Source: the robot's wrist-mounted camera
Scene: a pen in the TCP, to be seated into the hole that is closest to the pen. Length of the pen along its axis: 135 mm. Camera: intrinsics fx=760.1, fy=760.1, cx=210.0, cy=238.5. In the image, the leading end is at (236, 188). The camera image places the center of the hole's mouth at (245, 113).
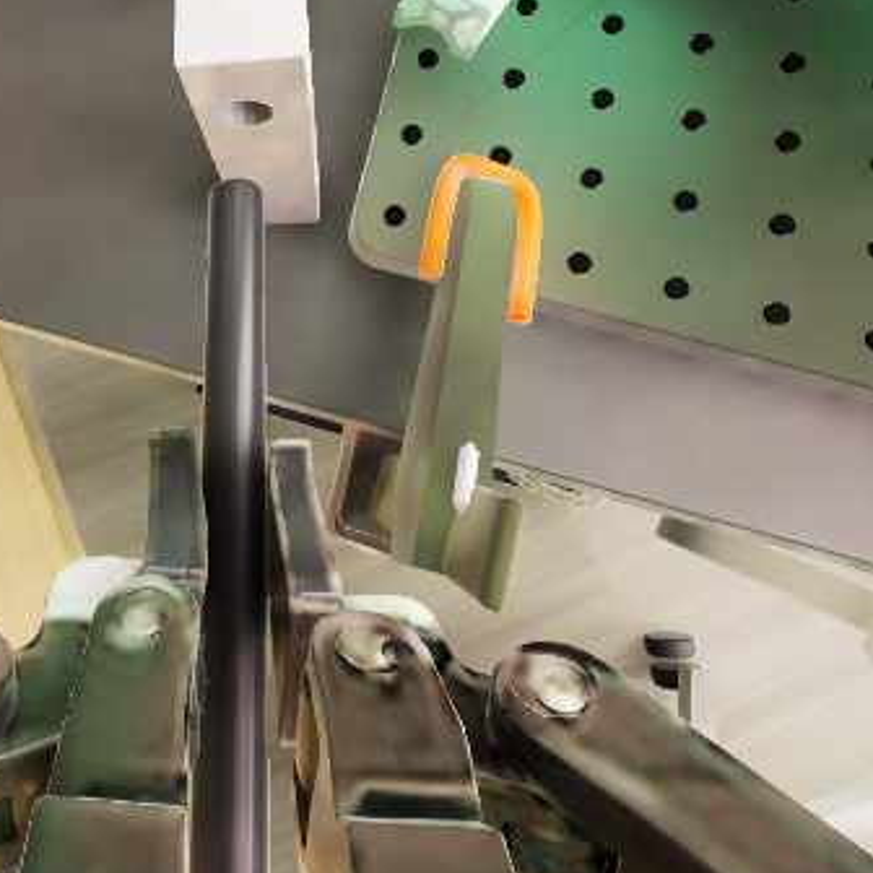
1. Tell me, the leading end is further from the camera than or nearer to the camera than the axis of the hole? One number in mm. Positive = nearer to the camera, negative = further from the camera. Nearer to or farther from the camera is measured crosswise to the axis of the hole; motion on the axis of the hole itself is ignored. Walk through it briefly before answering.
Leading end at (236, 188), hole at (245, 113)
Gap along the axis ≈ 15.7 mm
Pushed straight in, it lands at (236, 119)
Its miss has a component of 5.4 px further from the camera
Scale that way ≈ 2.17 px/mm
Offset = 5.4 / 2.17 = 2.5 mm
Answer: -2.5
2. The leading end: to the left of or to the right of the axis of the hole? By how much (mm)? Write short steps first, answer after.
Leading end at (236, 188), hole at (245, 113)
Gap along the axis ≈ 15.7 mm
Pushed straight in, it lands at (236, 119)
Its miss has a component of 8.9 px to the left
Scale that way ≈ 4.77 px/mm
Offset = 8.9 / 4.77 = 1.9 mm
Answer: left, 1.9 mm
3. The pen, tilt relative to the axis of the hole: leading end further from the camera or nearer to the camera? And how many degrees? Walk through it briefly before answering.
If it were straight, the pen would be seen about 69° from end-on
It's seen about 57° from end-on
Its back end leans 69 - 57 = 12° nearer to the camera, so its leading end points further from the camera
Answer: further, 12 deg
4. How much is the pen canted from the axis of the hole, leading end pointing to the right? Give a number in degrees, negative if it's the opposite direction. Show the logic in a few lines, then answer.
Leading end at (236, 188)
50 mm back along its center line: (234, 431)
If it were straight, that would be at (238, 440)
The difference has a component of 3.6 px to the left
At about 5.59 px/mm, that's 3.6 / 5.59 = 0.6 mm
Its back end leans asin(0.6 / 50) = 1° that way, so its leading end points to the right
Answer: 1
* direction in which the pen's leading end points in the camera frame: [0.02, -0.87, 0.49]
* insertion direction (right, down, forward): [0.00, -0.95, 0.30]
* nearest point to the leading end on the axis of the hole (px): (245, 183)
